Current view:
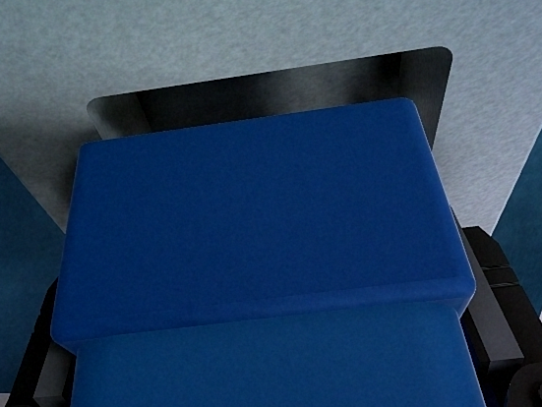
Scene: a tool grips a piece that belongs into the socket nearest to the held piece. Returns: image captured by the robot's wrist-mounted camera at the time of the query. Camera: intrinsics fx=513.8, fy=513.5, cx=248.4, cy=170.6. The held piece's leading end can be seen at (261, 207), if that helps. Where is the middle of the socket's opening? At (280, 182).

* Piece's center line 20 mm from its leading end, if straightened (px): (268, 285)
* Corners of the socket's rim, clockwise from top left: (80, 100), (456, 43), (412, 236), (174, 266)
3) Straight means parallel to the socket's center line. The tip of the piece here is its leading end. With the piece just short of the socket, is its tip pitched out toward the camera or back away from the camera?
Out toward the camera
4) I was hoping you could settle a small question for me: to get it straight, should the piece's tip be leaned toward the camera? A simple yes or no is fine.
No
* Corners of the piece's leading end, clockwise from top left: (72, 143), (417, 93), (388, 251), (165, 278)
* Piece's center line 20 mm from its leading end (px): (268, 287)
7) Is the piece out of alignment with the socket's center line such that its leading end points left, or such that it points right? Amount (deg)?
0 degrees
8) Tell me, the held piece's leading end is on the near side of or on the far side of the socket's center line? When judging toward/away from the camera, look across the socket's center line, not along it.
Far side
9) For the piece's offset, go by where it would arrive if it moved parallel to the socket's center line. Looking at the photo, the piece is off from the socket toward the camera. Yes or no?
No
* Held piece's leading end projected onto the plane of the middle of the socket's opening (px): (260, 199)
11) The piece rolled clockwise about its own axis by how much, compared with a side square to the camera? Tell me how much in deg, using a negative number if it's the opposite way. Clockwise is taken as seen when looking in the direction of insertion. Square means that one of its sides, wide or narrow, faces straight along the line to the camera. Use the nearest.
-4
